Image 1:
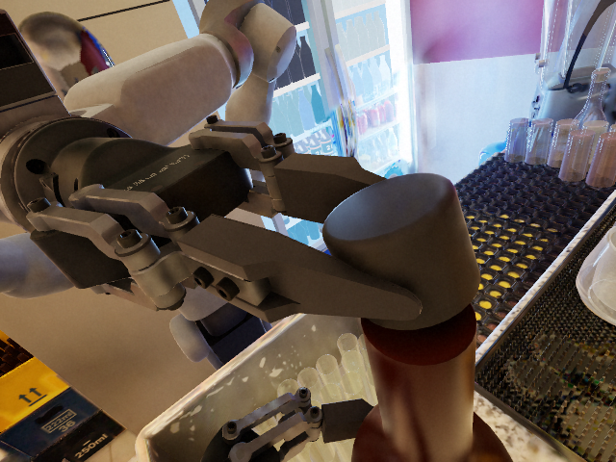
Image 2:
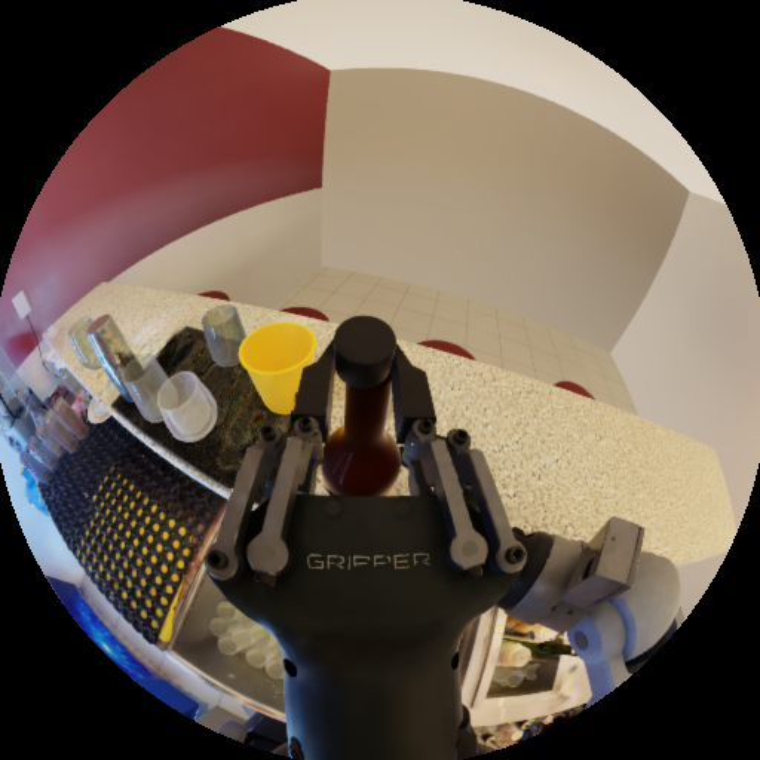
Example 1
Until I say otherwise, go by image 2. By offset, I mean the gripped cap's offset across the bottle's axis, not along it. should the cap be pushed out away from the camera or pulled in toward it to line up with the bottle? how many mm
pushed out away from the camera, 2.0 mm
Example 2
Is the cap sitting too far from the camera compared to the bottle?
No
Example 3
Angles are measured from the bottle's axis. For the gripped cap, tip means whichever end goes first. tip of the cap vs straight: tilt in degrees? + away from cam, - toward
+14°
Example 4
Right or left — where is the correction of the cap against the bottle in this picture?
Right
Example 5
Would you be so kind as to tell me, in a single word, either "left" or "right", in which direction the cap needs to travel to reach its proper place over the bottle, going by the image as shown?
right
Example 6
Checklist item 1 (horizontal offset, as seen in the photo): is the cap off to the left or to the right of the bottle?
Left
